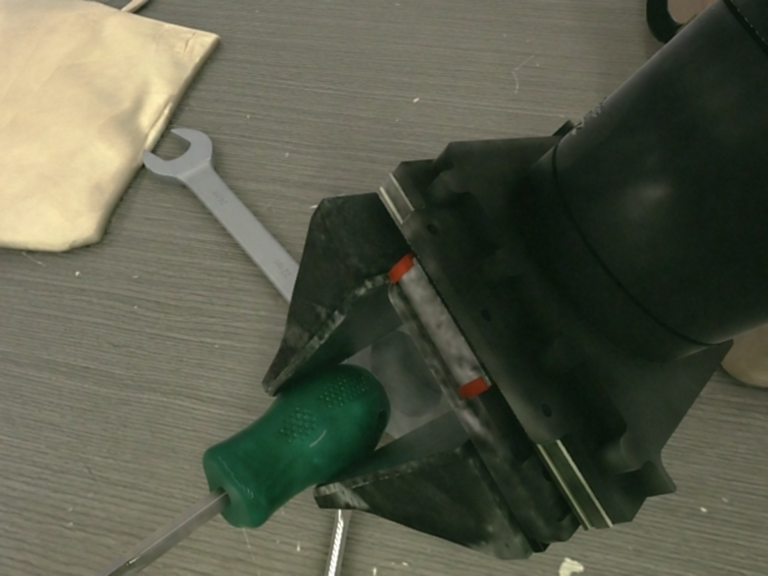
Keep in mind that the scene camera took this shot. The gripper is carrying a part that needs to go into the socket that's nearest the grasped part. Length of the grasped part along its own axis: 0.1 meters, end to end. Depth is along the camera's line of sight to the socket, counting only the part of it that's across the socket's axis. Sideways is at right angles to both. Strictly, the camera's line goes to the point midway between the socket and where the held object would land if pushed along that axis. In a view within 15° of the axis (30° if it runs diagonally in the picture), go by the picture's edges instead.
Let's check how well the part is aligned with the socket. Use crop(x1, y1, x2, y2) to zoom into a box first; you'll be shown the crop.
crop(0, 126, 450, 576)
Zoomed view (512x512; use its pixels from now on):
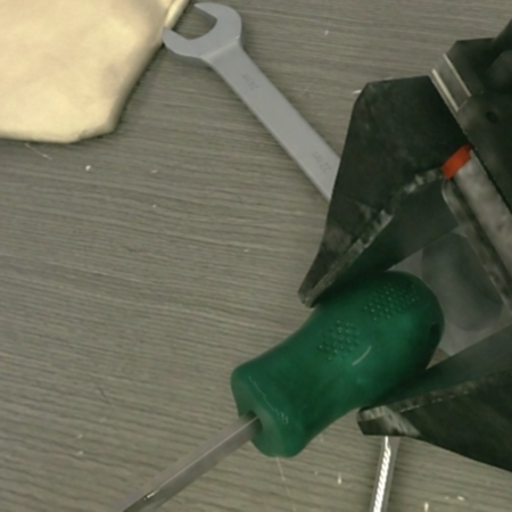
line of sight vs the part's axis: 53°
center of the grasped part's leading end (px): (416, 305)
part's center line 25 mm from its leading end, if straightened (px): (358, 340)
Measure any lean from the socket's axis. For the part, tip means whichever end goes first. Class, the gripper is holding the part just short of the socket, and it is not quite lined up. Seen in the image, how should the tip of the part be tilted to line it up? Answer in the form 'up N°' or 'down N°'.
down 3°
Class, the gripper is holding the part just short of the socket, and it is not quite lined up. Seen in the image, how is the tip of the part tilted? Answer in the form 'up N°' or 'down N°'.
up 3°
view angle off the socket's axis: 46°
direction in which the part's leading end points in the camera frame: [0.63, -0.31, 0.71]
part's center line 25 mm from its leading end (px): (360, 345)
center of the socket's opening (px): (459, 283)
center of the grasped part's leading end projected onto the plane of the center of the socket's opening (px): (451, 284)
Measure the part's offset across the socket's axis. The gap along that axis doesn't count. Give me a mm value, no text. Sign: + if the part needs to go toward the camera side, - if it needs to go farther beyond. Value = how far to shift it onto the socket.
3.9
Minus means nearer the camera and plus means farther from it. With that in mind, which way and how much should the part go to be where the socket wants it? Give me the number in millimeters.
-3.9 mm
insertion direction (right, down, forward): [0.64, -0.24, 0.73]
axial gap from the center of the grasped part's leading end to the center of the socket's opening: 17.9 mm
